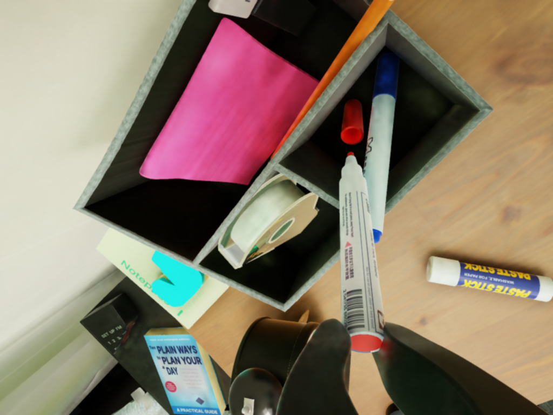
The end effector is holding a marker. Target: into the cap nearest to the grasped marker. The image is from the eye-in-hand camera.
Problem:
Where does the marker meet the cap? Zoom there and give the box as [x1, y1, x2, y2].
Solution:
[300, 90, 400, 190]
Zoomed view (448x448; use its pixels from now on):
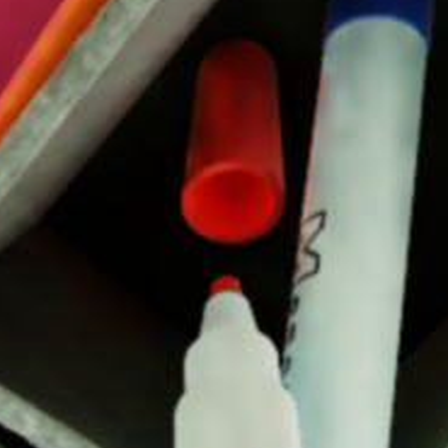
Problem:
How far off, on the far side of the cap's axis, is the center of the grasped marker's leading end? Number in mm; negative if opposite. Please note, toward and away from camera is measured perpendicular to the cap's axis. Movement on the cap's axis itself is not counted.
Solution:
-3.5
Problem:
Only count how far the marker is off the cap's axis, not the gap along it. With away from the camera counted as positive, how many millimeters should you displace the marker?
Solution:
3.5 mm
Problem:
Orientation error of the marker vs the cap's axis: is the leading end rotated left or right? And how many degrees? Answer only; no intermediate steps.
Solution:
left, 4 deg
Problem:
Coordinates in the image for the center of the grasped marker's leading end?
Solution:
(225, 284)
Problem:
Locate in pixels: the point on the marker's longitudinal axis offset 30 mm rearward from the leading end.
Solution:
(235, 421)
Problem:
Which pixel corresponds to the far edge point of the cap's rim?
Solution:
(231, 236)
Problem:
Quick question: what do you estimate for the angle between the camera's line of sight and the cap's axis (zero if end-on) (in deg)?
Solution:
37 deg
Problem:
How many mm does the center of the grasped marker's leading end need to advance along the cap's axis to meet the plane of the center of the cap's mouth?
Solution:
23.0 mm
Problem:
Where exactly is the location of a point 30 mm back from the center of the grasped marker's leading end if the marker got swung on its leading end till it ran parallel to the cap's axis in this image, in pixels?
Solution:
(219, 436)
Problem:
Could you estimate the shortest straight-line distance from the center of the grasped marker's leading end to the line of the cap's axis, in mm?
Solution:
3.6 mm
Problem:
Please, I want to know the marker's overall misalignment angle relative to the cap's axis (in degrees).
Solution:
6 deg
